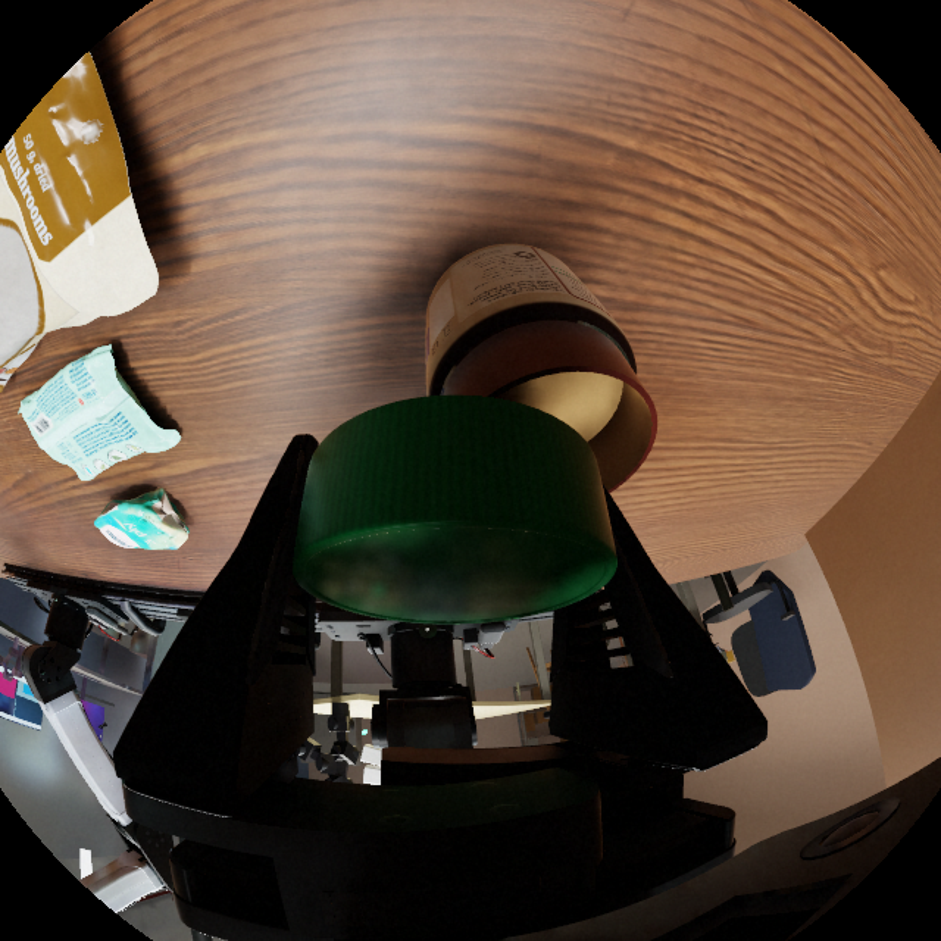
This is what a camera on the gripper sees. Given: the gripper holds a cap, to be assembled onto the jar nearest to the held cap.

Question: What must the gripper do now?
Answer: Tilt the cap's rear end 5° right and 5° closer to the camera, pivoting on its leading end. Move the cap 27.4 mm right and 8.3 mm farther from the camera. Then push it straight on.
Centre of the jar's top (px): [556, 456]
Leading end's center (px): [453, 497]
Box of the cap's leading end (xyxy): [308, 395, 597, 552]
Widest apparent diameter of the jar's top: 218 px
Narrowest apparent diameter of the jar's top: 142 px
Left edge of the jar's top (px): [449, 480]
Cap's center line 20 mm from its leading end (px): [455, 579]
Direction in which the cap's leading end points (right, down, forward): [-0.04, -0.83, 0.56]
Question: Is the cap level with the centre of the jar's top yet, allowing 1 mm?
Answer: No
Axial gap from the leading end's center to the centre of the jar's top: 12.3 mm
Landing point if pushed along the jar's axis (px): [449, 458]
